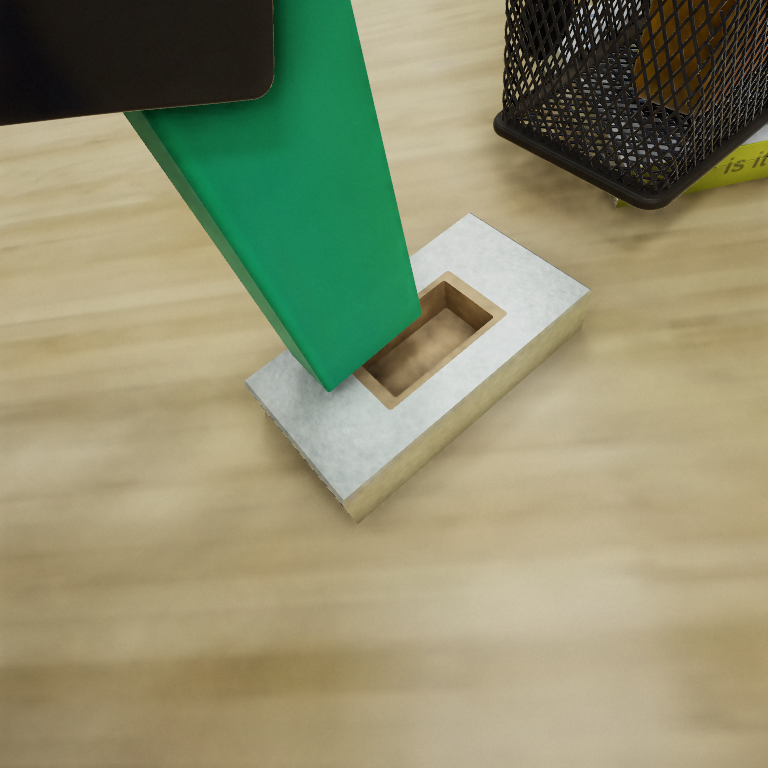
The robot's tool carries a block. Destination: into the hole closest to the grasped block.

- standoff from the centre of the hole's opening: 4 mm
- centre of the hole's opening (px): (421, 335)
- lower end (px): (357, 335)
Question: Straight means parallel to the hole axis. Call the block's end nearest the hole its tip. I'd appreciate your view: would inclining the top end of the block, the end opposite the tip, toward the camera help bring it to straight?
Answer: No
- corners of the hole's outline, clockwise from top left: (349, 353), (444, 279), (494, 317), (395, 398)
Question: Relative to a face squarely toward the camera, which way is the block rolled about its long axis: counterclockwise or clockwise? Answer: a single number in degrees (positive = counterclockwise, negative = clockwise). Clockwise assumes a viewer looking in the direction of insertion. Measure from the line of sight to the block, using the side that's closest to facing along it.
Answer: +19
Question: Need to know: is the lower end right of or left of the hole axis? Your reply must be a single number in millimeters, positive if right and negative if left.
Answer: -15
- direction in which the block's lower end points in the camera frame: [0.19, 0.46, 0.87]
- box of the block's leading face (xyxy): [292, 281, 423, 394]
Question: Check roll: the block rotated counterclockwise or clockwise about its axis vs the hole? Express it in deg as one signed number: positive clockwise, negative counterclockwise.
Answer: 0
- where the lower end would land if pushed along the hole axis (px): (360, 343)
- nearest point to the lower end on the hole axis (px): (419, 326)
